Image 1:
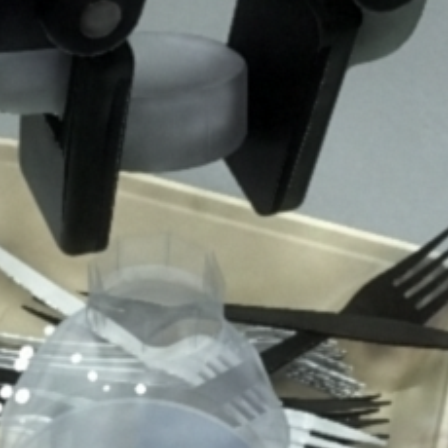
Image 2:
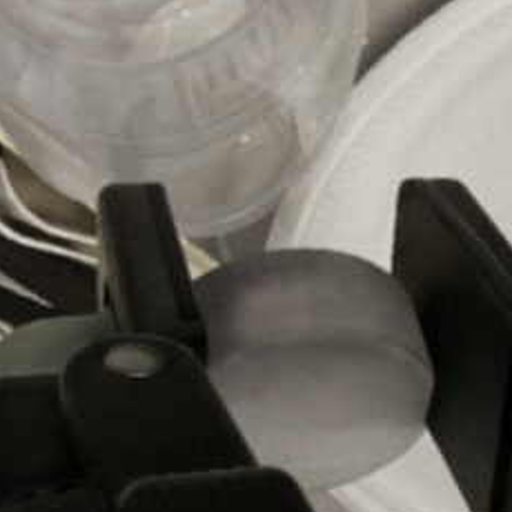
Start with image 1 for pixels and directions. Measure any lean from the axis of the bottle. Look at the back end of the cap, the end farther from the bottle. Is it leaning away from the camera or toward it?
Away

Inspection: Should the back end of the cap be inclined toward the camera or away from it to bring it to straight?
The back end should be inclined 12° toward the camera.

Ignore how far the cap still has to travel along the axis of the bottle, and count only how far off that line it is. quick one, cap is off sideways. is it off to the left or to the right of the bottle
to the left

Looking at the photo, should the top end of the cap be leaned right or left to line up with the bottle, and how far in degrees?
Right, 6°

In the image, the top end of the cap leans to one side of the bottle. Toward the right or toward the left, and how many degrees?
Toward the left, 6°
